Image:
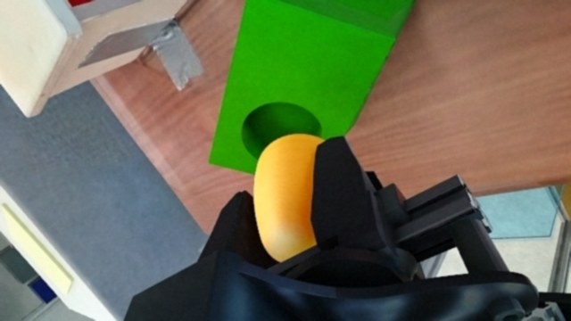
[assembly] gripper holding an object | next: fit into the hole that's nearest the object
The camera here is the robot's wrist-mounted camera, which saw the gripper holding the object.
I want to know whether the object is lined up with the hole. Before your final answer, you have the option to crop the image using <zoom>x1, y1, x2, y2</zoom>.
<zoom>120, 20, 410, 310</zoom>
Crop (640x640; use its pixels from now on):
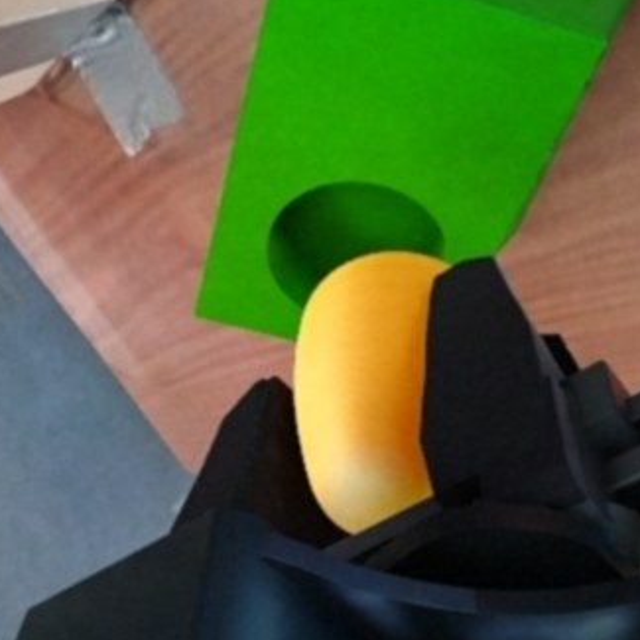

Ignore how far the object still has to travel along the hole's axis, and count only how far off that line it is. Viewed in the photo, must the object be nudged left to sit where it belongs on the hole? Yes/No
Yes

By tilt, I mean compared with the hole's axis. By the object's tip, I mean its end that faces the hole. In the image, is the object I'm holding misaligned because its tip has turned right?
Yes

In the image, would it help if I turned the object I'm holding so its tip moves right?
No

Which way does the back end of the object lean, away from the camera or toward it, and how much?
Toward the camera, 12 degrees.

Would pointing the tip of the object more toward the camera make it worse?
No

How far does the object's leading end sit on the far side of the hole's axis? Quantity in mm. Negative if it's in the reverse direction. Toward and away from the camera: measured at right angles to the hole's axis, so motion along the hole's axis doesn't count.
-4.0

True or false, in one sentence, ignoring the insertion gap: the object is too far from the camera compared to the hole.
False, it is not too far from the camera.
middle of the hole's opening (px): (356, 257)
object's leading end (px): (400, 339)
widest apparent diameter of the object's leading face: 200 px
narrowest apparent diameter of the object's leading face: 169 px
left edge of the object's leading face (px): (302, 330)
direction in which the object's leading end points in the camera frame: [0.12, -0.48, 0.87]
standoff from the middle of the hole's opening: 27.6 mm
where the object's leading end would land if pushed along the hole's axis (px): (402, 243)
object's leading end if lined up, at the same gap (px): (348, 353)
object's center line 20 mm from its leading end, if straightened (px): (399, 427)
